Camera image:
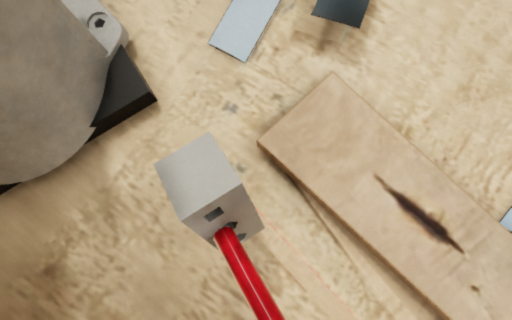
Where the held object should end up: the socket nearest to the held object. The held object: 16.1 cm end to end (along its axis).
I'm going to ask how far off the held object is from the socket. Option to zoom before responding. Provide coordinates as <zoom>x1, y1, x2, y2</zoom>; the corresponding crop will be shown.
<zoom>150, 200, 260, 310</zoom>
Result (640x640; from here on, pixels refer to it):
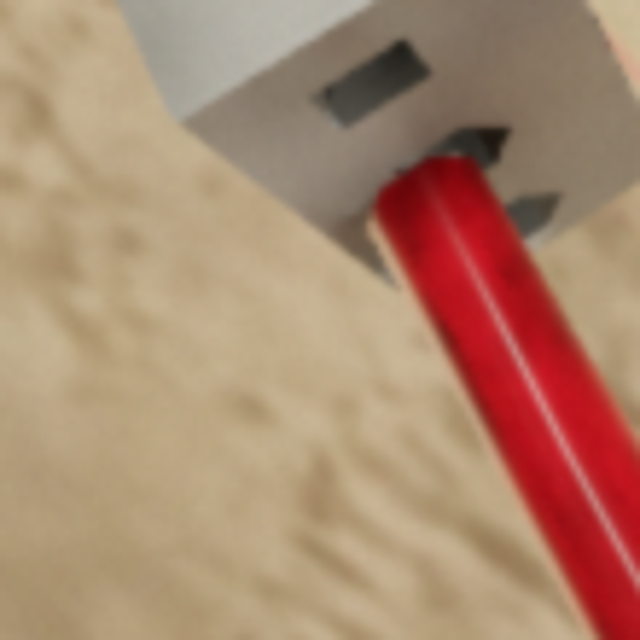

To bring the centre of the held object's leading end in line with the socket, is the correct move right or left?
right

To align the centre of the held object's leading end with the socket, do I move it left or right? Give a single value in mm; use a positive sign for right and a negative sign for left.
2.7

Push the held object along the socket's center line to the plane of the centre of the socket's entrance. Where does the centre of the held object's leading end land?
x=413, y=178

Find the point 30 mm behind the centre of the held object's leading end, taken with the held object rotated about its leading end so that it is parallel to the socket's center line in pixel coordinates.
x=608, y=539

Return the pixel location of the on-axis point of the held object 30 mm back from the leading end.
x=612, y=538

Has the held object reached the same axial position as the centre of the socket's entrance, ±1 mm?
yes

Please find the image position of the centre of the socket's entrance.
x=447, y=167

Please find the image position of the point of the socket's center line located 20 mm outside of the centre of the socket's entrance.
x=571, y=391

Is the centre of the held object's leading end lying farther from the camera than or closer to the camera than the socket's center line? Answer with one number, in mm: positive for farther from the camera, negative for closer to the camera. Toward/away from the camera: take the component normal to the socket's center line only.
-1.6

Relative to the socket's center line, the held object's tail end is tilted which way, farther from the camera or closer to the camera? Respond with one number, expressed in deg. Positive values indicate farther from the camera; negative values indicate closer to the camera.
1

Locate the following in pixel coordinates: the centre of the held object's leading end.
x=415, y=182

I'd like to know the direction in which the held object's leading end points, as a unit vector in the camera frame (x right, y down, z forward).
[-0.51, -0.71, 0.48]
